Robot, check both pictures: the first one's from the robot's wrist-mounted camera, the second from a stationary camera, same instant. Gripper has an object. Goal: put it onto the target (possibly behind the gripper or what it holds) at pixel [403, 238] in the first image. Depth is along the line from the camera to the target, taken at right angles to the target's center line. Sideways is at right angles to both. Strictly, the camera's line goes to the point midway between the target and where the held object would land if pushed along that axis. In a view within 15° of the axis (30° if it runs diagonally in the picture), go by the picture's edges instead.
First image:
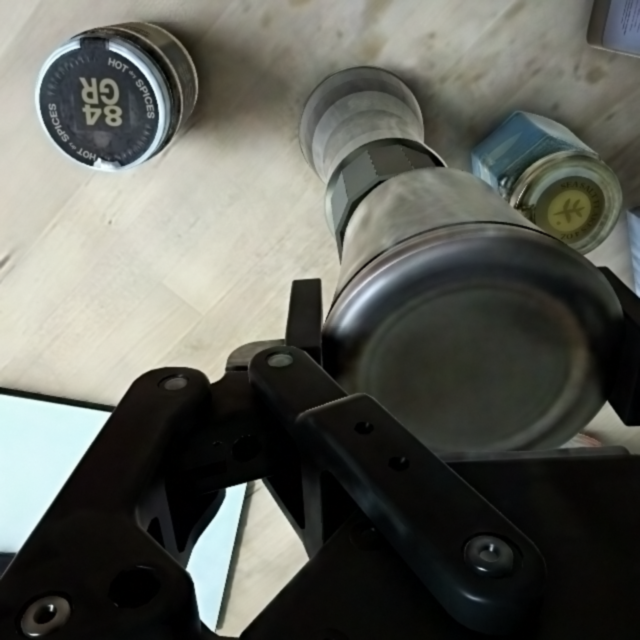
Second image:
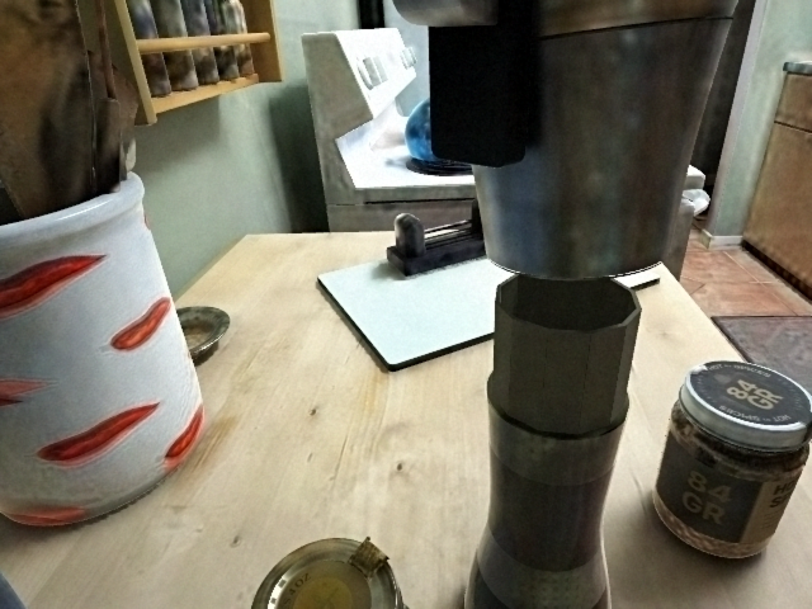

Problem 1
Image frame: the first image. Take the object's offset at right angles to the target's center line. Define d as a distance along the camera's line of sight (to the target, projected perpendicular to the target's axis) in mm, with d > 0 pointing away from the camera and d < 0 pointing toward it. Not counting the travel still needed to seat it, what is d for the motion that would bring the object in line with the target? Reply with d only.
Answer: 1.7
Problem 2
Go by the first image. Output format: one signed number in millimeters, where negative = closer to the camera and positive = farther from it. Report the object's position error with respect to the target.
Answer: -1.7
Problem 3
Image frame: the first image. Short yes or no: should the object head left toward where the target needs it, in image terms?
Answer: Yes
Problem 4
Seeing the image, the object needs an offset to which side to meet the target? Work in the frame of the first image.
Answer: The left
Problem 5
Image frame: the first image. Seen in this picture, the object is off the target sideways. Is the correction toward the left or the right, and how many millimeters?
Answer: Toward the left, 5.4 mm
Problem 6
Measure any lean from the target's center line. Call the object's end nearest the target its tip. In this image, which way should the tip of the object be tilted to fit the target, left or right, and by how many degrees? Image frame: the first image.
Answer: Left, 3.0 degrees
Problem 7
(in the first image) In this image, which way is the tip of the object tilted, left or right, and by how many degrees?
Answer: Right, 3.0 degrees
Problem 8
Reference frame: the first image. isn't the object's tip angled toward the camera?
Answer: yes
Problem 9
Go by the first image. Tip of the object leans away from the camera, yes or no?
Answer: No
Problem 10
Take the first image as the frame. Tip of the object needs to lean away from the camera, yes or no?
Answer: Yes
